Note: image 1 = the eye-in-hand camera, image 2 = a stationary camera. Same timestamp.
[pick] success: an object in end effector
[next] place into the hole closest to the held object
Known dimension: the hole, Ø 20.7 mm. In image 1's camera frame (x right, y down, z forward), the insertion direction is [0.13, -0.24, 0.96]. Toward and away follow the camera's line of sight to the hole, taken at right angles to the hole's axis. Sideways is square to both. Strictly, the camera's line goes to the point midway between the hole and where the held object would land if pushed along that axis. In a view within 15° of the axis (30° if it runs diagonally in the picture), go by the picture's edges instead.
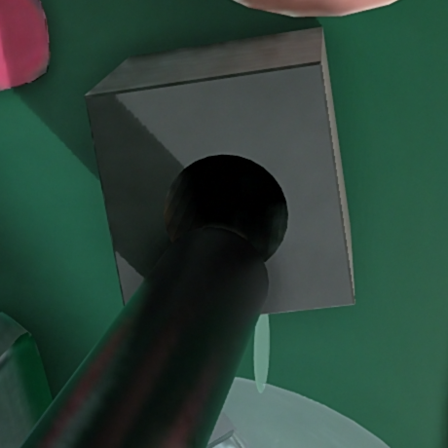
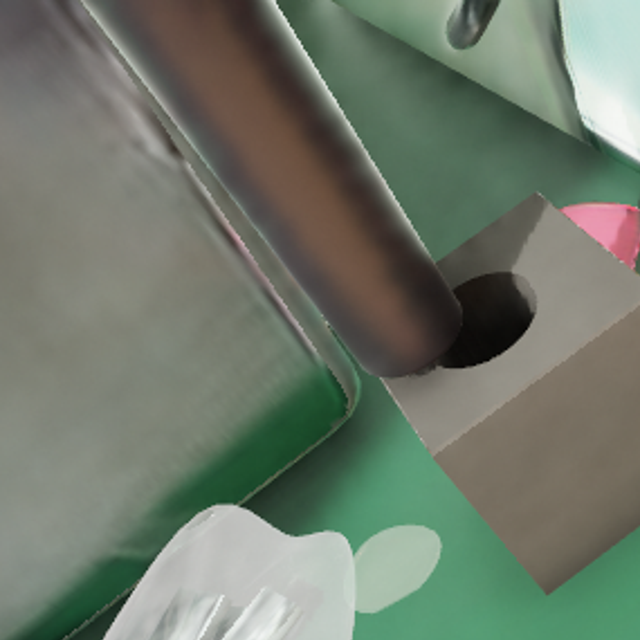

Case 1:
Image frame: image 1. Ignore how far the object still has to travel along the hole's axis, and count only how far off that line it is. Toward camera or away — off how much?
10.7 mm away from the camera.
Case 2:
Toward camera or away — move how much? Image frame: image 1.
10.7 mm toward the camera.
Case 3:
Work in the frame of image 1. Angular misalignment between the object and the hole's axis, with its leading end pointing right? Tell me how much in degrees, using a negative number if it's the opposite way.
+5
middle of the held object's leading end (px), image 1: [214, 279]
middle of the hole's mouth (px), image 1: [225, 215]
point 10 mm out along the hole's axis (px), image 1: [220, 233]
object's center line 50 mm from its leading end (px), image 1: [142, 406]
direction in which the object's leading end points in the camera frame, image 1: [0.21, -0.22, 0.95]
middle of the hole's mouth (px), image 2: [478, 318]
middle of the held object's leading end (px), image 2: [413, 338]
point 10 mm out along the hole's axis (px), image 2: [449, 274]
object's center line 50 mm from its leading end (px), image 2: [213, 46]
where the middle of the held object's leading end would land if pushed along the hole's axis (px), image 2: [418, 345]
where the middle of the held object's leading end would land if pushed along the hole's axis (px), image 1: [215, 275]
